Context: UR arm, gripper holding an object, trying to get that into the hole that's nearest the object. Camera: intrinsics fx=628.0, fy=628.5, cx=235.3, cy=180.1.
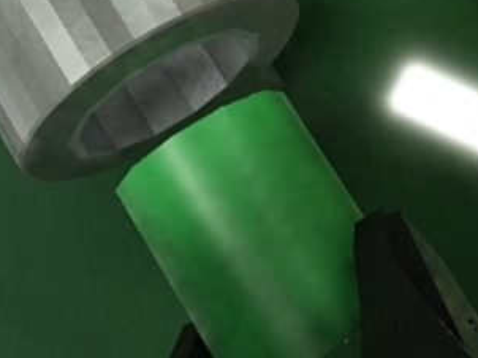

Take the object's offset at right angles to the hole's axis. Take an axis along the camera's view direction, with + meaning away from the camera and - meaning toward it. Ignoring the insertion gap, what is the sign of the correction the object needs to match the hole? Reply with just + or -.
-
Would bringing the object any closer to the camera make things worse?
No
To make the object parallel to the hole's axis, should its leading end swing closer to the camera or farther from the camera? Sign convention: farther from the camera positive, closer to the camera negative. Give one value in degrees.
0
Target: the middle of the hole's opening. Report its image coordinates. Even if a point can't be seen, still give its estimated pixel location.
[167, 98]
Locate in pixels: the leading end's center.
[200, 145]
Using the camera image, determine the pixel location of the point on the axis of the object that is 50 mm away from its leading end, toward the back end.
[310, 323]
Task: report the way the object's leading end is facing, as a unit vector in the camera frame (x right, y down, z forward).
[-0.52, -0.84, 0.13]
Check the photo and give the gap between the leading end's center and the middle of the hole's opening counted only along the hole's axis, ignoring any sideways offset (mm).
13.2 mm
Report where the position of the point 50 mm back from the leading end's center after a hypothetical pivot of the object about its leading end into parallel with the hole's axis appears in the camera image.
[311, 322]
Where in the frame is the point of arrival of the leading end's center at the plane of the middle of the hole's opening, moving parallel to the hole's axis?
[173, 101]
